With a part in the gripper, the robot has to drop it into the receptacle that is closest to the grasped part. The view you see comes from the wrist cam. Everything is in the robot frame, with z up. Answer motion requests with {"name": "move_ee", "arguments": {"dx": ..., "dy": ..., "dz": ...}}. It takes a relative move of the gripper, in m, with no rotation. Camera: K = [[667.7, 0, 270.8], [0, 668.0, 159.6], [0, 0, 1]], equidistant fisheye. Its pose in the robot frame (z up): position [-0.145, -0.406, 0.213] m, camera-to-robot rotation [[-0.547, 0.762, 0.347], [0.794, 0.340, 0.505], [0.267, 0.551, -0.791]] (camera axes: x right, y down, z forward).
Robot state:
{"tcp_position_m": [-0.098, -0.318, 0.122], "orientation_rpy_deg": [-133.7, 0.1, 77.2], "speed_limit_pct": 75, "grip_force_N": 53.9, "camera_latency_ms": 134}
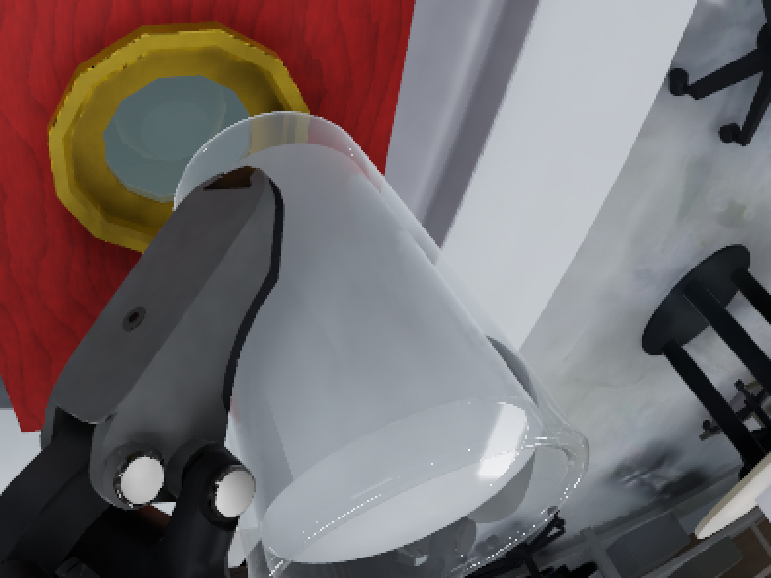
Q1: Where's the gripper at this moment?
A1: [-0.098, -0.318, 0.122]

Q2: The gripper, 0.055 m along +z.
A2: {"name": "move_ee", "arguments": {"dx": 0.000, "dy": 0.000, "dz": 0.055}}

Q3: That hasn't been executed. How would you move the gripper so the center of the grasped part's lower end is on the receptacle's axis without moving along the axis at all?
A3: {"name": "move_ee", "arguments": {"dx": 0.002, "dy": -0.023, "dz": 0.000}}
